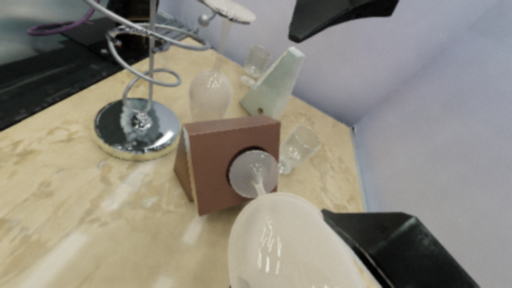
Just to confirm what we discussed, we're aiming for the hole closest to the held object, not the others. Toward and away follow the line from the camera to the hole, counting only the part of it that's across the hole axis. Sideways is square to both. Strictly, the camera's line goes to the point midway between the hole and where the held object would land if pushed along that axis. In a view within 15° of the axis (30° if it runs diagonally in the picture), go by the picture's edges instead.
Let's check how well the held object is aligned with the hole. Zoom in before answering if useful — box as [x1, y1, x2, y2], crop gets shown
[150, 8, 430, 288]
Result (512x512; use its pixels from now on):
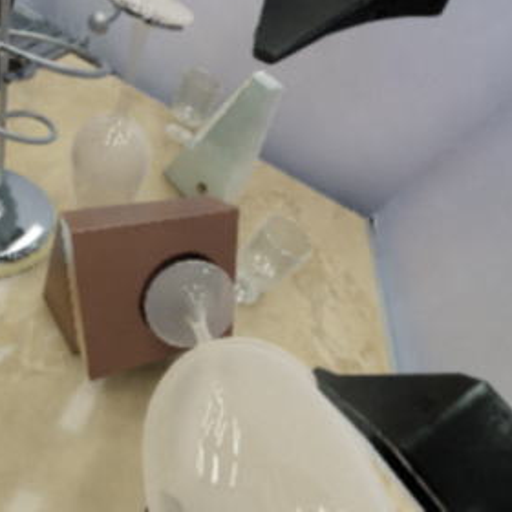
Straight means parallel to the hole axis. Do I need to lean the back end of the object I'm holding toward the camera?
No.
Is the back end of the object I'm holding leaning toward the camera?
Yes.
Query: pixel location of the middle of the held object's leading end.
[191, 304]
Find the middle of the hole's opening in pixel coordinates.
[183, 295]
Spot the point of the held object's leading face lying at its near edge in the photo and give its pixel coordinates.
[162, 270]
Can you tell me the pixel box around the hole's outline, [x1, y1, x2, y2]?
[139, 252, 222, 336]
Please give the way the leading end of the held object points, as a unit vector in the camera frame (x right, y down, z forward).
[-0.15, -0.23, 0.96]
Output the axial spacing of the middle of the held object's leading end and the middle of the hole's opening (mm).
15.2 mm
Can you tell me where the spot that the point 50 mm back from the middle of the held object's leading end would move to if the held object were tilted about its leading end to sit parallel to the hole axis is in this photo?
[225, 338]
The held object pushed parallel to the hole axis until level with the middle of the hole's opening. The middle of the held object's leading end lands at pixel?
[183, 295]
